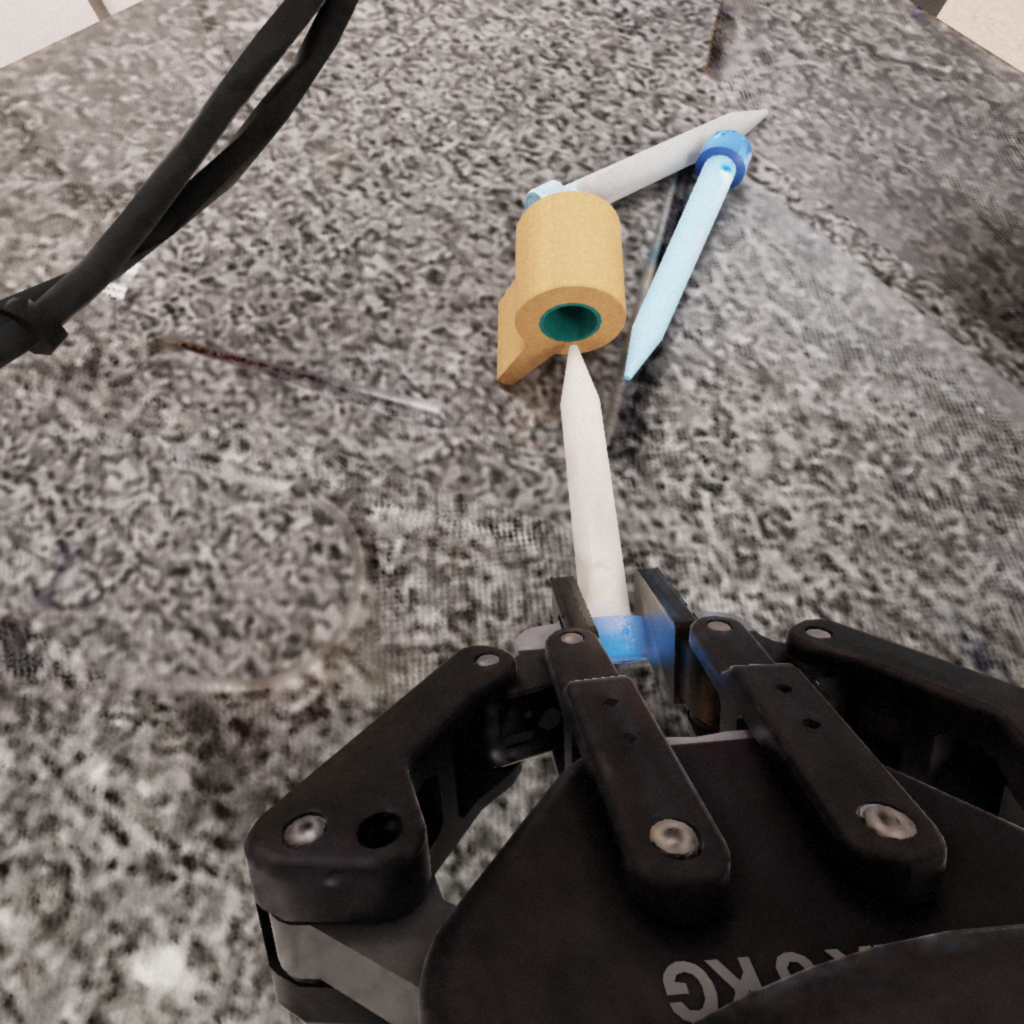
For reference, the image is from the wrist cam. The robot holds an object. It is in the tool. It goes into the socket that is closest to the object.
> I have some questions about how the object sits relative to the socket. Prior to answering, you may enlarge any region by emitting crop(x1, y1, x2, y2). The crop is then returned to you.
crop(480, 260, 730, 510)
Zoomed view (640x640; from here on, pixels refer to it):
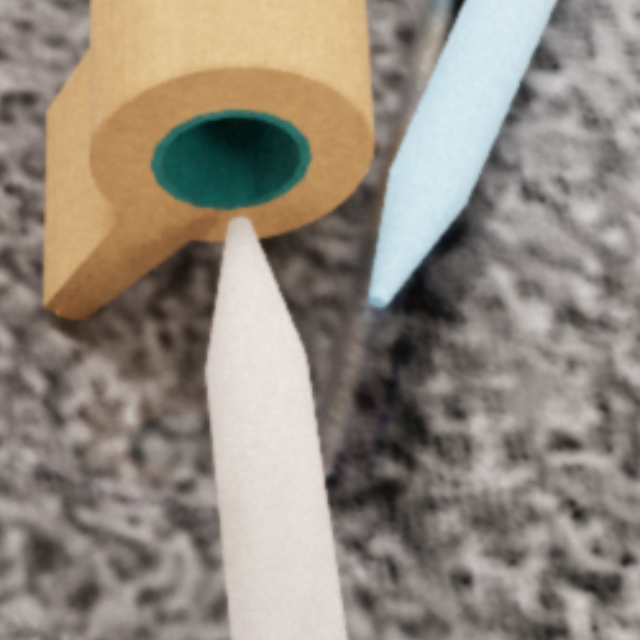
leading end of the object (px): [239, 223]
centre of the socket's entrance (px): [230, 162]
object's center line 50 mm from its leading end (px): [280, 563]
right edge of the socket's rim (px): [301, 157]
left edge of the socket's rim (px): [161, 166]
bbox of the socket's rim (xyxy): [160, 116, 301, 203]
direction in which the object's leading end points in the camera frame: [-0.06, -0.94, 0.34]
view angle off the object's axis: 55 degrees
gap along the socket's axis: 3.7 mm
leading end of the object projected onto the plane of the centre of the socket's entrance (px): [238, 200]

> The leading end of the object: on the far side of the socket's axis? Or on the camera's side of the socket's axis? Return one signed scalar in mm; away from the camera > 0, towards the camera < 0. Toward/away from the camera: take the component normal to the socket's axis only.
8.4

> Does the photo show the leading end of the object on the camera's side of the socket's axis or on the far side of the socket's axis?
far side

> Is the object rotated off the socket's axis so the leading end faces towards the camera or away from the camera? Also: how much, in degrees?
away, 1 degree

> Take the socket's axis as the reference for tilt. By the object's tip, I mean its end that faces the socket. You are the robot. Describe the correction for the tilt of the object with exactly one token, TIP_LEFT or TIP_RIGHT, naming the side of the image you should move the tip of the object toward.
TIP_RIGHT

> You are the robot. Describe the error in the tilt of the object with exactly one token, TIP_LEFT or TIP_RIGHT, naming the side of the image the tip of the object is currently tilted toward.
TIP_LEFT
